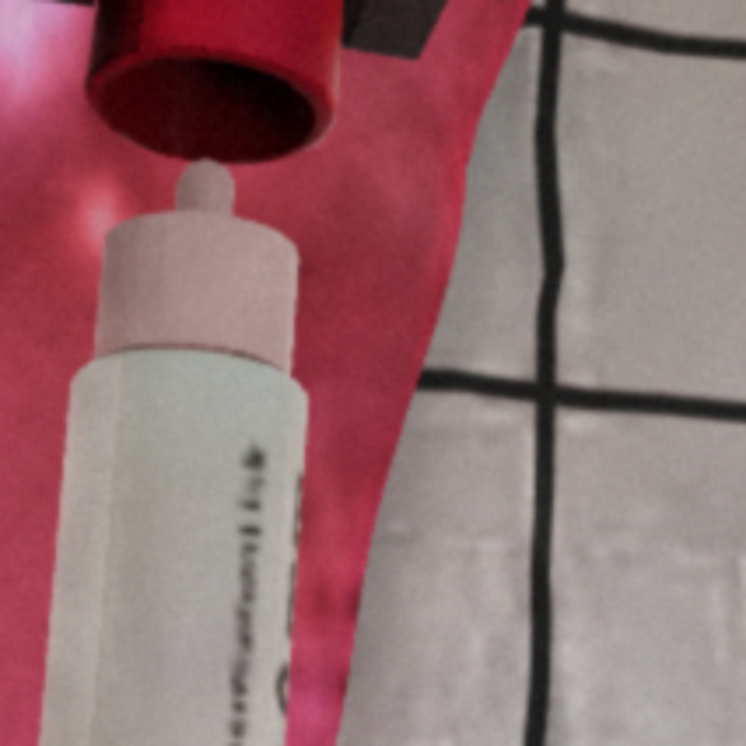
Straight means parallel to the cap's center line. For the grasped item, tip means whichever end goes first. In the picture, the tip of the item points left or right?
left
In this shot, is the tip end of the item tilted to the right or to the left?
It's tilted to the left.
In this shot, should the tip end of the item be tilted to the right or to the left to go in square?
It should be tilted to the right.
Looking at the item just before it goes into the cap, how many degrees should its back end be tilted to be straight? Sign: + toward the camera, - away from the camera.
+2°
